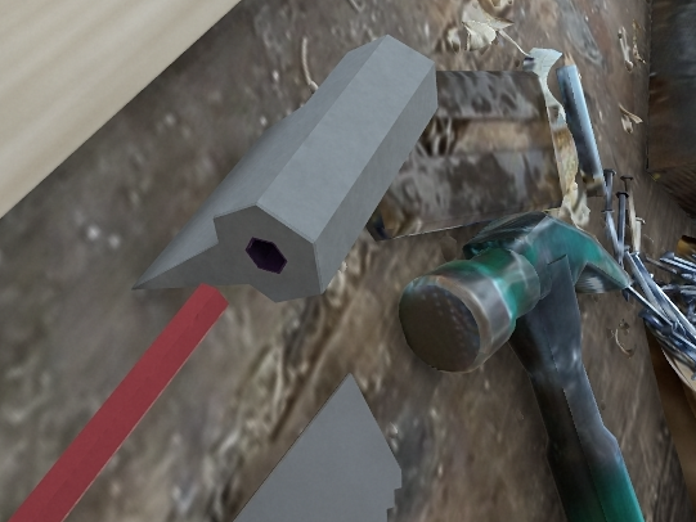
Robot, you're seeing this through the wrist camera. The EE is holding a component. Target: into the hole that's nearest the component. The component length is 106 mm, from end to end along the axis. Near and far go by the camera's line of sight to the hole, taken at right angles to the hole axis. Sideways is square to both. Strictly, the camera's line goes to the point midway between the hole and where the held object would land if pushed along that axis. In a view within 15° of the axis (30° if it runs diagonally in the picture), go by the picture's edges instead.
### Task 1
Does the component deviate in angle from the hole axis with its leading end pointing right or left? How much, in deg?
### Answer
2° right
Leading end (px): [213, 297]
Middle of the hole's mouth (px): [266, 255]
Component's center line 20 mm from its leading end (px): [134, 397]
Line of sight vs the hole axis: 52°
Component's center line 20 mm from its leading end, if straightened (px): [141, 394]
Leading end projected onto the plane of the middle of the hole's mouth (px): [248, 250]
